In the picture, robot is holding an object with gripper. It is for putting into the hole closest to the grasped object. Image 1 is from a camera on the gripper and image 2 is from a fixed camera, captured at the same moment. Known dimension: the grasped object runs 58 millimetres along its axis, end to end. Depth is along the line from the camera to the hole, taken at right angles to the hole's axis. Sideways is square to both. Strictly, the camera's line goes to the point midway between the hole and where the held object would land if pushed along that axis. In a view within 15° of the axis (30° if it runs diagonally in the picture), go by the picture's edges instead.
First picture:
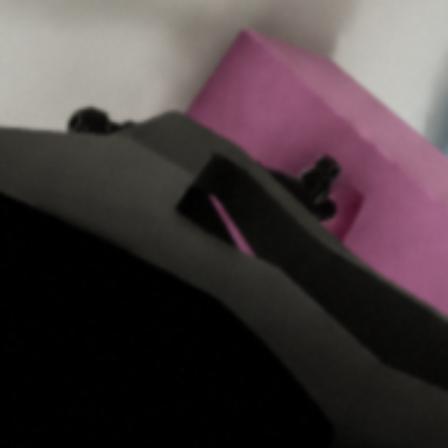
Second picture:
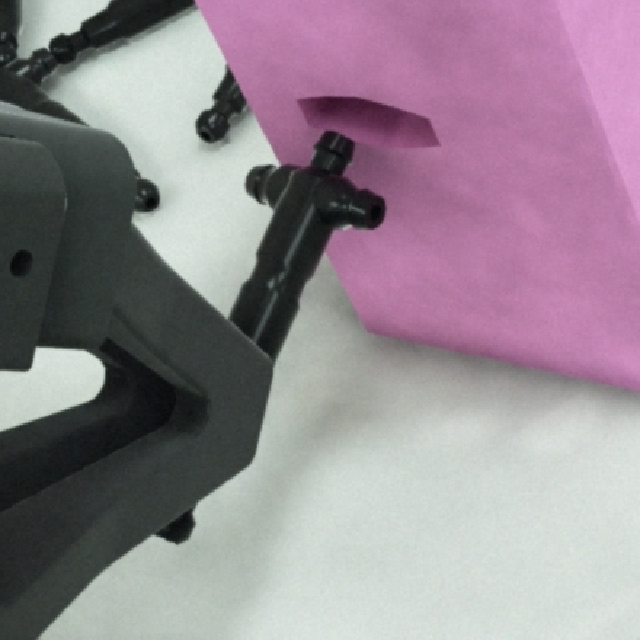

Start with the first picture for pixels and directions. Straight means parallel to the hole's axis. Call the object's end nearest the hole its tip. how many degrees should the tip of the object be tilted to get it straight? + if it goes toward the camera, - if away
-9°

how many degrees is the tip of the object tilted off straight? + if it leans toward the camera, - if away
+9°

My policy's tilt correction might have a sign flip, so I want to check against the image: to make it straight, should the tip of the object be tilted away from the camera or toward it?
The tip should be tilted away from the camera.

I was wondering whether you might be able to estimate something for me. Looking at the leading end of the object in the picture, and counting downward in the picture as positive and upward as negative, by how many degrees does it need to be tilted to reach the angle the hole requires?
-19°

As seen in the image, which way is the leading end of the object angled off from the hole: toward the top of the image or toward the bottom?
bottom

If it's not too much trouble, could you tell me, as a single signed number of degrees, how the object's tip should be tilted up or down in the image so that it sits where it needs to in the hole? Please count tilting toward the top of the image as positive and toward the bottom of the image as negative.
+19°

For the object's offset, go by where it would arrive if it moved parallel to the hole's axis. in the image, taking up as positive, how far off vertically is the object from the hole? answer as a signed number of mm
+3.5 mm

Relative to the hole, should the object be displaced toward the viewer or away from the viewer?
Away from the viewer

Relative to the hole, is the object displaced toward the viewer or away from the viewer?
Toward the viewer
